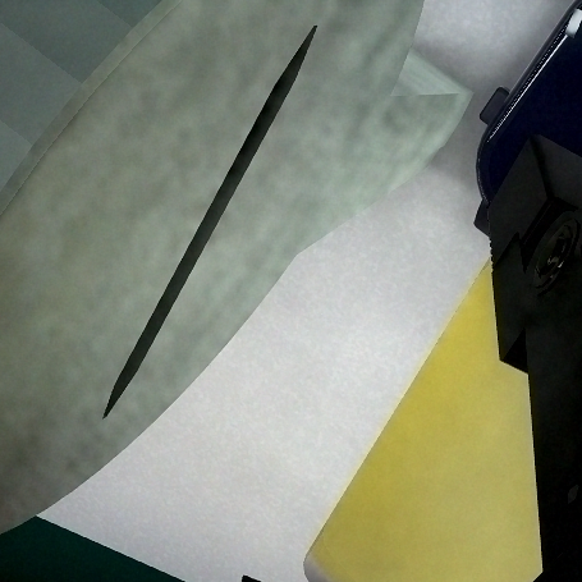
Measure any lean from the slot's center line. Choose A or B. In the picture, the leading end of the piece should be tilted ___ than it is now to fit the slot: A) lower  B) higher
A
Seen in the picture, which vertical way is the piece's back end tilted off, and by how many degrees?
Down, 6.0°
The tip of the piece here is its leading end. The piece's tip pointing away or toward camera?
away
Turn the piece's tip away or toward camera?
toward
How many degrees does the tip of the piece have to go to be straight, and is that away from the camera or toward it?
17.8°, toward the camera
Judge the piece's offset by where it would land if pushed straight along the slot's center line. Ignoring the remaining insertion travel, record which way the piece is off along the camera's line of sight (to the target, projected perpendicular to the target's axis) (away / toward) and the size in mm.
Away, 1.5 mm
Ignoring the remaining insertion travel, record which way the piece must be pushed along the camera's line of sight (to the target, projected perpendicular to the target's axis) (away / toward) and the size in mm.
Toward, 1.5 mm
